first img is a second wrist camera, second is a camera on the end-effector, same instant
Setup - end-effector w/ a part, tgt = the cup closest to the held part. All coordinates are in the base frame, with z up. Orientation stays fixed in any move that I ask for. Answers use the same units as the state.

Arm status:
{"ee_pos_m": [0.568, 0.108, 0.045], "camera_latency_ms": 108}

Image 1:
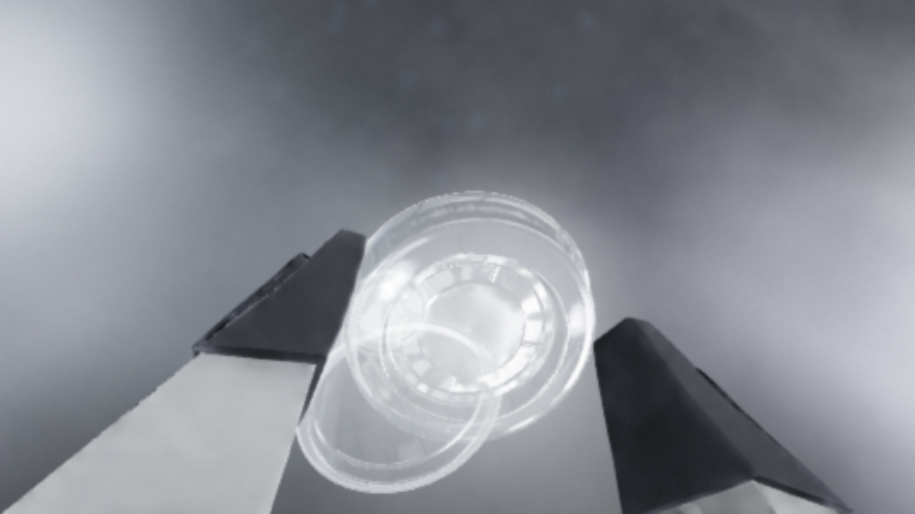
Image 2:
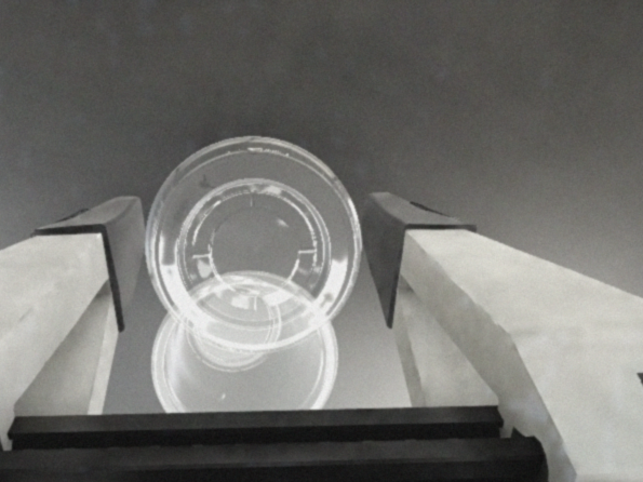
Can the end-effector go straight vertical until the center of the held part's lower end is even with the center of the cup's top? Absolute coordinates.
[0.568, 0.108, 0.039]
